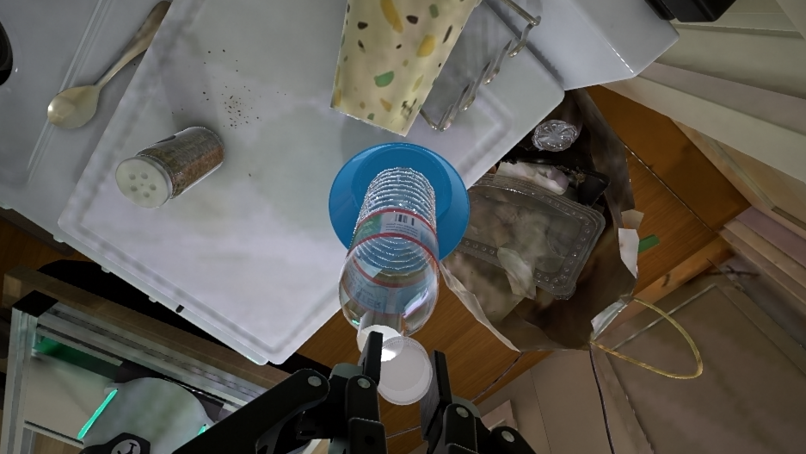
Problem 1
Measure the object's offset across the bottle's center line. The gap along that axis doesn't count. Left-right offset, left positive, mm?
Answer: -11.4 mm

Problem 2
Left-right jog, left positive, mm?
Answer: 11.4 mm

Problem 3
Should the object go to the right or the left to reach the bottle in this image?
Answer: The left

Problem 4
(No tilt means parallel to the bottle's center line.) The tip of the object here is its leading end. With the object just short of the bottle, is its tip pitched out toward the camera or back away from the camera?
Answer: Back away from the camera

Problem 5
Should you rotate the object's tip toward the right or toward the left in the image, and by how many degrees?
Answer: Toward the right, 7°

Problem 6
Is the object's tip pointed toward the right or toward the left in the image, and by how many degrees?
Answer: Toward the left, 7°
